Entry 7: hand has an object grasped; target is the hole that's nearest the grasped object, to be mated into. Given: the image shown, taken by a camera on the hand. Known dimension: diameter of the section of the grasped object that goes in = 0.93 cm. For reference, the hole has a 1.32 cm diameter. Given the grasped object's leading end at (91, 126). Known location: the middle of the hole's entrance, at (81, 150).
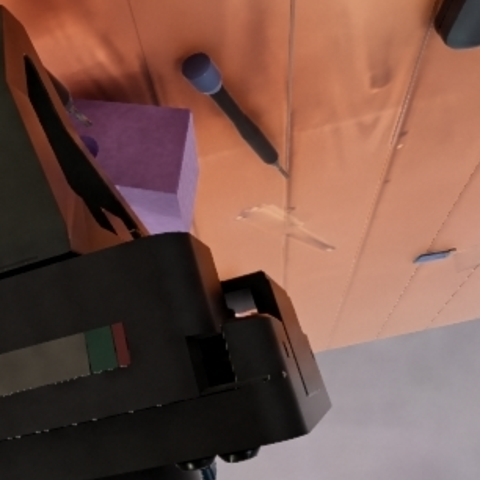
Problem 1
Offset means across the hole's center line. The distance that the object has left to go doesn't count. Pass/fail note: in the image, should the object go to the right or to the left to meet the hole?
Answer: To the left
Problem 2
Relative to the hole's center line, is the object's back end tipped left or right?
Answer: Left
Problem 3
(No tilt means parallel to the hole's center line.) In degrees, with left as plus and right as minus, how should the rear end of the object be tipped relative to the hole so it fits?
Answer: -14.1°
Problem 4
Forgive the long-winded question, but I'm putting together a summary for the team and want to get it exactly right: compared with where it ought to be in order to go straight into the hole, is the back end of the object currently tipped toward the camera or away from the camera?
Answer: Toward
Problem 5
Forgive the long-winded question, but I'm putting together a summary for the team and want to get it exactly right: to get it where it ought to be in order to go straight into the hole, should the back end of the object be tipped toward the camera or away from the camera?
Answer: Away
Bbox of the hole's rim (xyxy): [65, 135, 98, 165]
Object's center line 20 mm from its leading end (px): (68, 107)
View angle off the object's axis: 30.7 degrees
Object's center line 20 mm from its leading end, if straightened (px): (79, 96)
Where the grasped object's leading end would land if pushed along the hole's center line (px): (99, 146)
